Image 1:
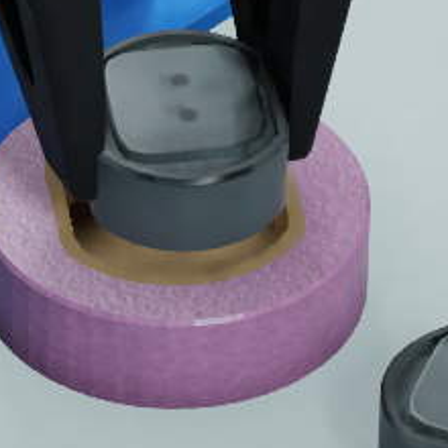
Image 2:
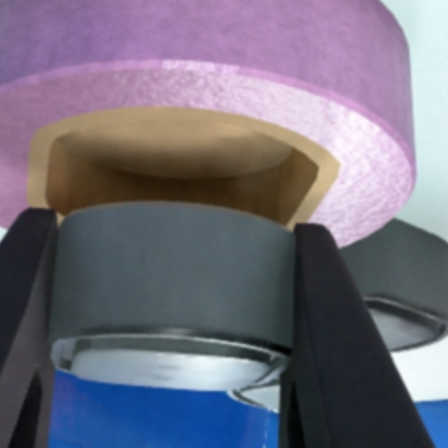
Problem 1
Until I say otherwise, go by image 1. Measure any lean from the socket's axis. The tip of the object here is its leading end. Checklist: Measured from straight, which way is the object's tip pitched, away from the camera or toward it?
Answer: The tip is pitched 4.6° away from the camera.
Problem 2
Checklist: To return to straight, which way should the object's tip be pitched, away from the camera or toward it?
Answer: The tip should be pitched 4.6° toward the camera.
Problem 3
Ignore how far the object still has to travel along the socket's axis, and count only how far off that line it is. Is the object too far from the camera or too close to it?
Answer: Too close to the camera, by 2.6 mm.
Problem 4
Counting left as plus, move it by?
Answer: 0.9 mm
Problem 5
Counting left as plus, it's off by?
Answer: -0.9 mm
